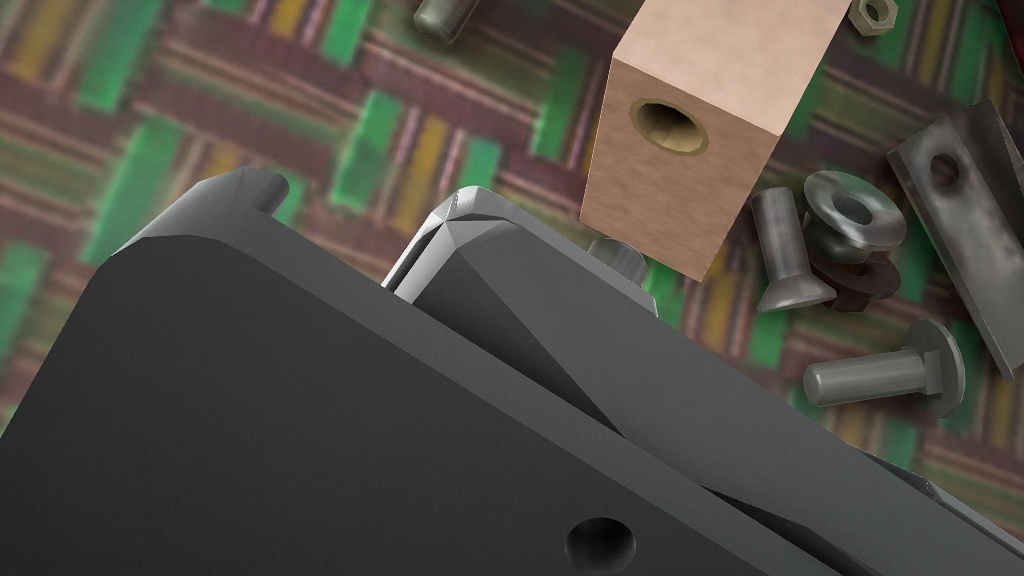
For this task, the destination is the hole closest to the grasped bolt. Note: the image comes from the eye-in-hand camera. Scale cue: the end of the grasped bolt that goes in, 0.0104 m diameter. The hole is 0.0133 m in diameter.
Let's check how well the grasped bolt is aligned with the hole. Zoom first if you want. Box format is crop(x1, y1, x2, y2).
crop(540, 50, 810, 320)
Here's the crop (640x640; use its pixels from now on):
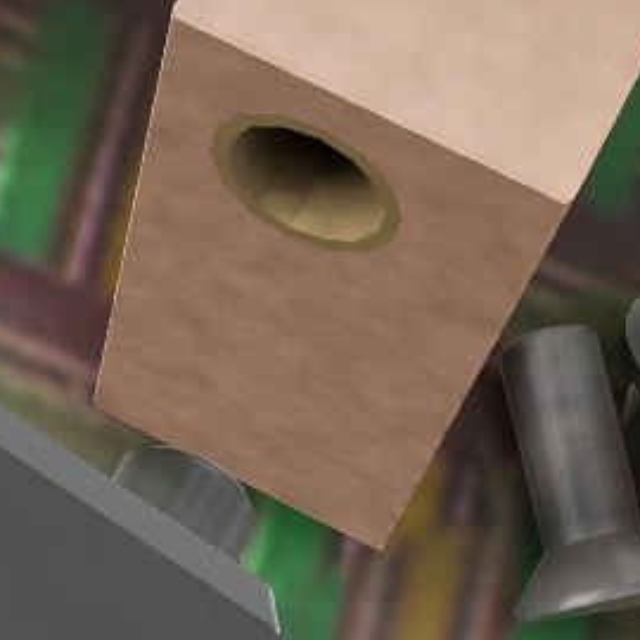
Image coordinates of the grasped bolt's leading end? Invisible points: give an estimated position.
(197, 479)
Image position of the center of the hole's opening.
(304, 184)
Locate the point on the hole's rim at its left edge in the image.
(228, 143)
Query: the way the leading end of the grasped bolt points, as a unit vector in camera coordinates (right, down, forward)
[0.49, -0.81, 0.32]
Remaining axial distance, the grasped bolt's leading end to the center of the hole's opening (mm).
29.1 mm
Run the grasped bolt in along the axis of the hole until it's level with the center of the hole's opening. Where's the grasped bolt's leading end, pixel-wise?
(375, 162)
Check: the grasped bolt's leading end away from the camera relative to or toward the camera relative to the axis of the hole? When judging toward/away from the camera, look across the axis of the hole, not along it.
Toward
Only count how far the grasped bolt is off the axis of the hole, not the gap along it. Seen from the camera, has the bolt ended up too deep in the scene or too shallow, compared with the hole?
Too shallow
